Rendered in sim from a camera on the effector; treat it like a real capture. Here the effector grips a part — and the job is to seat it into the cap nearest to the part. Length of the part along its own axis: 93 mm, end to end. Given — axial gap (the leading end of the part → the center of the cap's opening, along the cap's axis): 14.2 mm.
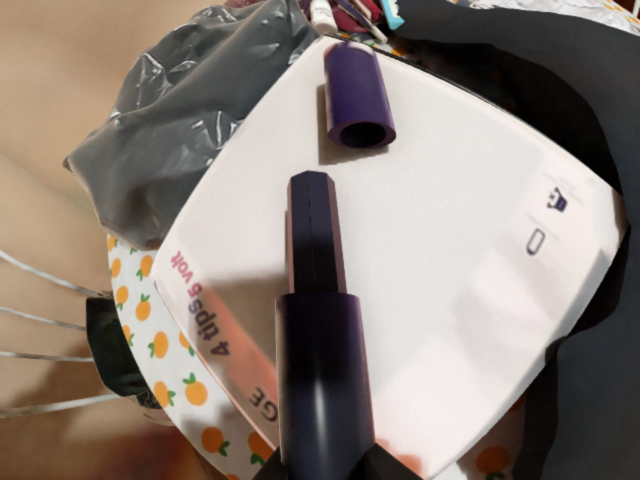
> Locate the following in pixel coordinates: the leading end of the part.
(310, 184)
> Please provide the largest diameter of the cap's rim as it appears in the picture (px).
48 px
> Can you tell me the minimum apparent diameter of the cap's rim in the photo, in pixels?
26 px
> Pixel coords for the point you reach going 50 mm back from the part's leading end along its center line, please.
(323, 369)
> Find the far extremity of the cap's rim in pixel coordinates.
(361, 147)
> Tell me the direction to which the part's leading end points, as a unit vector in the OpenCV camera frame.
[-0.07, -0.90, 0.43]
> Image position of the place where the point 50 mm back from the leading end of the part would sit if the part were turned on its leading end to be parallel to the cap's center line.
(318, 365)
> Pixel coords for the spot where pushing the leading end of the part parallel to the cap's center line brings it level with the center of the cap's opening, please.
(309, 143)
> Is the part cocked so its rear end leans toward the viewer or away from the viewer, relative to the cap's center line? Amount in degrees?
Toward, 12 degrees
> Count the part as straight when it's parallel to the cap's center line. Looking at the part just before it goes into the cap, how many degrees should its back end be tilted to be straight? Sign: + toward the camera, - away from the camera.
-12°
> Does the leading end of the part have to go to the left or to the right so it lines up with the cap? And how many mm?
Right, 16.4 mm
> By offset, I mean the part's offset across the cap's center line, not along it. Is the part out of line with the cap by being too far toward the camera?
No
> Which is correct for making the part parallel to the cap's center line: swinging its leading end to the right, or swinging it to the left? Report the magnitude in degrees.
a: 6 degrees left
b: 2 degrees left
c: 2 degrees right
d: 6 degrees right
c
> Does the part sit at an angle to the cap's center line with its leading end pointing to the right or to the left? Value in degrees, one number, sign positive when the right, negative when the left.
-2
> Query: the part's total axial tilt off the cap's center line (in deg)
12 degrees
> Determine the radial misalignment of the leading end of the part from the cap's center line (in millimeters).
16.5 mm
